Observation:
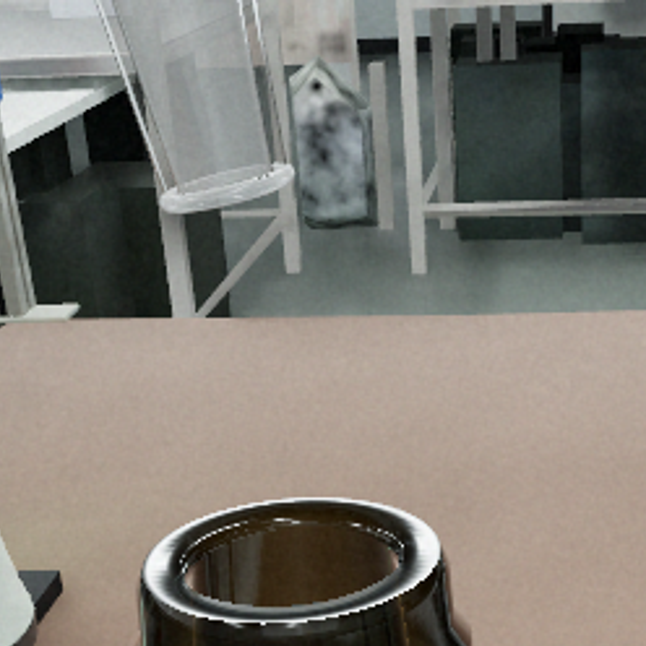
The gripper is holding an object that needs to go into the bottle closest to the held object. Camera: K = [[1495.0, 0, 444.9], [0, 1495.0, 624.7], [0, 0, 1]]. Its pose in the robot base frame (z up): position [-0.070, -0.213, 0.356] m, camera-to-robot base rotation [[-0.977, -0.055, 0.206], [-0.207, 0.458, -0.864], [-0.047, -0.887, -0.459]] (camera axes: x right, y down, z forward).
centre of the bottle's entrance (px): (292, 556)
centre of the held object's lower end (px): (230, 197)
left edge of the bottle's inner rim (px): (183, 567)
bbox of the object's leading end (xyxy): [162, 178, 297, 216]
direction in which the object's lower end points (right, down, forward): [0.21, 0.89, 0.42]
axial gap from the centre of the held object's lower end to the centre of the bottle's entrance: 31 mm
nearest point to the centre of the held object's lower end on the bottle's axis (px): (257, 219)
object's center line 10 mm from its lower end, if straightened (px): (216, 78)
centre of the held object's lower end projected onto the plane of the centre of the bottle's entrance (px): (265, 515)
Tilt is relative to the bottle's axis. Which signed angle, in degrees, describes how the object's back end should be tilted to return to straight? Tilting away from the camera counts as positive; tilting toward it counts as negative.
-4°
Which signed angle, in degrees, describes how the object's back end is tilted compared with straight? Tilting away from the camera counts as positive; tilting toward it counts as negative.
+4°
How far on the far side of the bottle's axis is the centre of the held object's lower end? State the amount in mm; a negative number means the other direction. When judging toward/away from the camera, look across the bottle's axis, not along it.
10
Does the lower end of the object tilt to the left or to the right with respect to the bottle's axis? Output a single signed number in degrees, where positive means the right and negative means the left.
9
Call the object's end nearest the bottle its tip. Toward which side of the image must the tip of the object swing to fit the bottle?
Left
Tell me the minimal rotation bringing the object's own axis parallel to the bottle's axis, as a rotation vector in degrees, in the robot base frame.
[0, -10, 0]
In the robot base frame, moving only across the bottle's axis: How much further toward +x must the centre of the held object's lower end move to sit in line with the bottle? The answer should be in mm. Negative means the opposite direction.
-6
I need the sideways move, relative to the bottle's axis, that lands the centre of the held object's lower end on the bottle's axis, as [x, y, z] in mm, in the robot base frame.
[-5.6, 9.0, 0.0]
